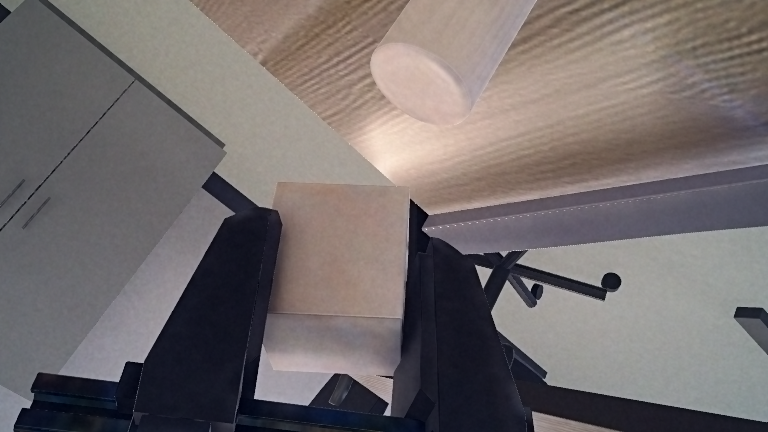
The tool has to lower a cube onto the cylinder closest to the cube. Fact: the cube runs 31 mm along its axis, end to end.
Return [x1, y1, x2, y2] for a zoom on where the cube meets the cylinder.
[180, 0, 610, 430]
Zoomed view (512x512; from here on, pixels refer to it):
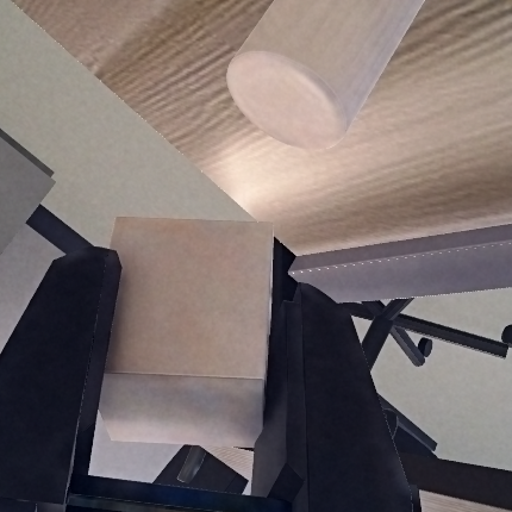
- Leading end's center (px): (198, 265)
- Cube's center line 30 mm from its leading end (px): (181, 407)
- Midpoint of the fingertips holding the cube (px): (195, 308)
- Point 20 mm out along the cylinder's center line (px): (239, 173)
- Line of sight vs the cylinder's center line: 56.3 degrees
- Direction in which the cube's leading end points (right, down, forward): [0.07, -0.81, 0.58]
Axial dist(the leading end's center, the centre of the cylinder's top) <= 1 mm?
No
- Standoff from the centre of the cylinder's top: 42.6 mm
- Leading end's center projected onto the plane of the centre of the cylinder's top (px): (297, 109)
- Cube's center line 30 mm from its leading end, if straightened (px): (114, 397)
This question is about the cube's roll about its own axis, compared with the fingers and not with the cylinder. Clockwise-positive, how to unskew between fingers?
+12.7°
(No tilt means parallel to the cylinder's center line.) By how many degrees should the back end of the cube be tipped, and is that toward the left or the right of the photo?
20.5°, toward the left.
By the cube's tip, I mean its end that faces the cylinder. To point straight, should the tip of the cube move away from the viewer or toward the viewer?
toward
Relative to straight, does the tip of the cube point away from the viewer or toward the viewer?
away
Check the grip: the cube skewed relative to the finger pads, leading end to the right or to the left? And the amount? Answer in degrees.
Right, 0.4 degrees
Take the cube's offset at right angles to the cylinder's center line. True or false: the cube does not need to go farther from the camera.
False
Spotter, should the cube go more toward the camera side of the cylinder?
No
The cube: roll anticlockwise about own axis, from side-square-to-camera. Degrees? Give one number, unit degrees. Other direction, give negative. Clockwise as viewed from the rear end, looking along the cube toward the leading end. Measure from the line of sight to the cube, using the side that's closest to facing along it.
+7.8
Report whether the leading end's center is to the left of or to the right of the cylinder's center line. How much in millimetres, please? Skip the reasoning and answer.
Right, 3.0 mm
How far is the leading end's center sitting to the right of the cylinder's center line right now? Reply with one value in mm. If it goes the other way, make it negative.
+3.0
